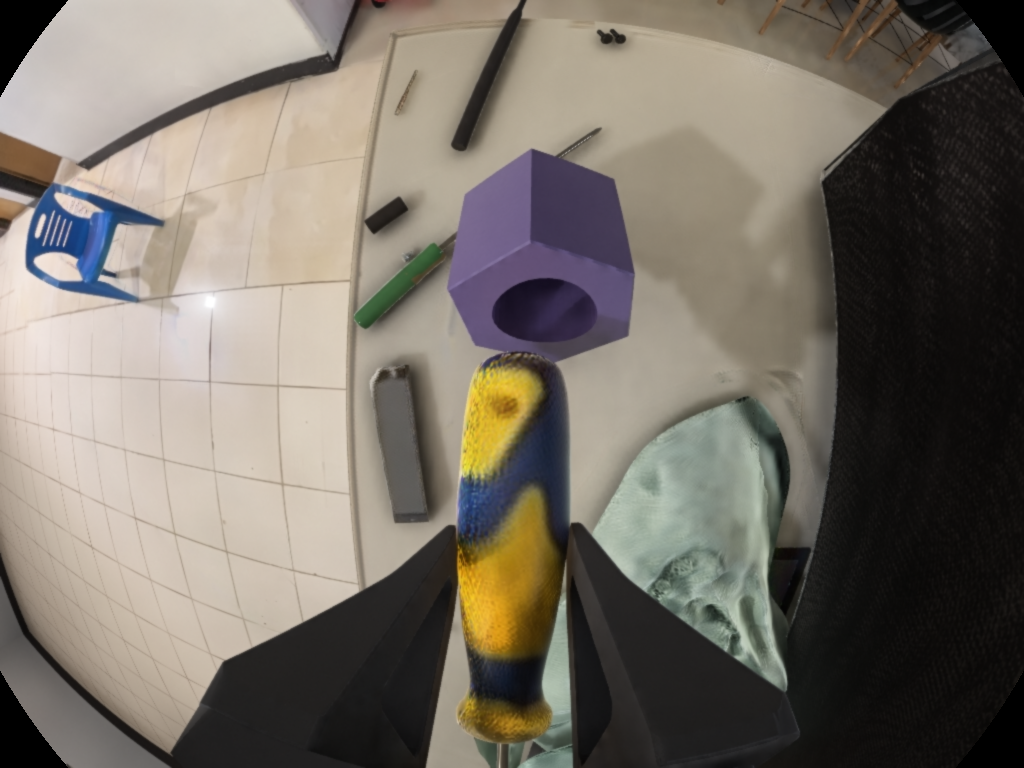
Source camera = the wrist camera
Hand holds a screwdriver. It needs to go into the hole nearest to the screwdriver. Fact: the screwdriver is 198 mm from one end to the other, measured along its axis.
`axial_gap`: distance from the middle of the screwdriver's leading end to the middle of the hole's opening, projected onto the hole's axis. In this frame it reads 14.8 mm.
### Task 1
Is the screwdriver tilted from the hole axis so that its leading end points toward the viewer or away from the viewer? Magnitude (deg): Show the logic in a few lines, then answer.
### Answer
If it were straight, the screwdriver would be seen about 60° from end-on
It's seen about 67° from end-on
Its rear end leans 67 - 60 = 7° away from the viewer, so its leading end points toward the viewer
=> Toward, 7°

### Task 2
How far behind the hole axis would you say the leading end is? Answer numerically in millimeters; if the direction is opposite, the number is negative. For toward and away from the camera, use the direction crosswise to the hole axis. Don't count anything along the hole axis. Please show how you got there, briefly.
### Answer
Leading end at (519, 362), hole at (545, 314)
Gap along the axis ≈ 14.8 mm
Pushed straight in, it lands at (521, 321)
Its miss has a component of 7.5 px away from the viewer
Scale that way ≈ 1.88 px/mm
Offset = 7.5 / 1.88 = 4.0 mm
=> 4.0

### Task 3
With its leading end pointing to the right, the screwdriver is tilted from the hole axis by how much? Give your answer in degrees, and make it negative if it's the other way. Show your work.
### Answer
Leading end at (519, 362)
50 mm back along its center line: (513, 535)
If it were straight, that would be at (512, 534)
The difference has a component of 0.3 px to the left
At about 3.84 px/mm, that's 0.3 / 3.84 = 0.1 mm
Its rear end leans asin(0.1 / 50) = 0° that way
=> 0
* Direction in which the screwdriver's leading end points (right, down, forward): [0.04, -0.94, 0.34]
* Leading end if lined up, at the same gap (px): (545, 355)
